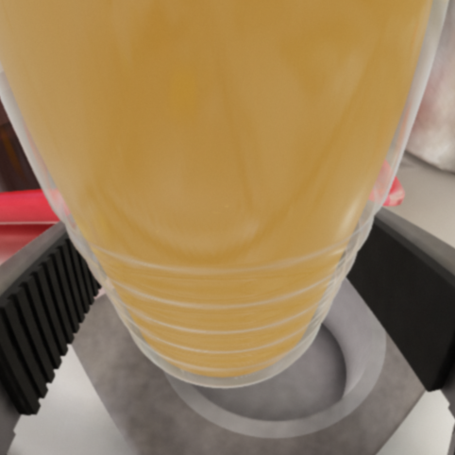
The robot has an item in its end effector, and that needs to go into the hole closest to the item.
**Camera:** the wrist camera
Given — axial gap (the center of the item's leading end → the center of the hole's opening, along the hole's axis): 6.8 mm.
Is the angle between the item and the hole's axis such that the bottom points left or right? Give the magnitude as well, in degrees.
left, 1 degree
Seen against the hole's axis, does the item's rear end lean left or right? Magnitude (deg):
right, 1 degree
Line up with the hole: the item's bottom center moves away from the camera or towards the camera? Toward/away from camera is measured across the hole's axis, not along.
towards
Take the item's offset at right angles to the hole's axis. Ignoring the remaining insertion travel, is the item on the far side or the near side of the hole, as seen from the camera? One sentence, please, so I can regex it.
It is on the far side.
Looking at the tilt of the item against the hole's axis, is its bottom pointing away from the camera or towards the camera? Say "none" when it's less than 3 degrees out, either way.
none
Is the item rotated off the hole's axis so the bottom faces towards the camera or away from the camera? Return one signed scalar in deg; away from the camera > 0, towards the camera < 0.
1
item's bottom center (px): x=224, y=301
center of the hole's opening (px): x=273, y=321
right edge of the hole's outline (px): x=370, y=322
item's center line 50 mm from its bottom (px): x=219, y=171
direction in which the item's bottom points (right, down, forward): [0.05, 0.69, 0.72]
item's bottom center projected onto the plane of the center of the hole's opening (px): x=224, y=312
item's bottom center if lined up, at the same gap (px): x=274, y=310
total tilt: 1 degree
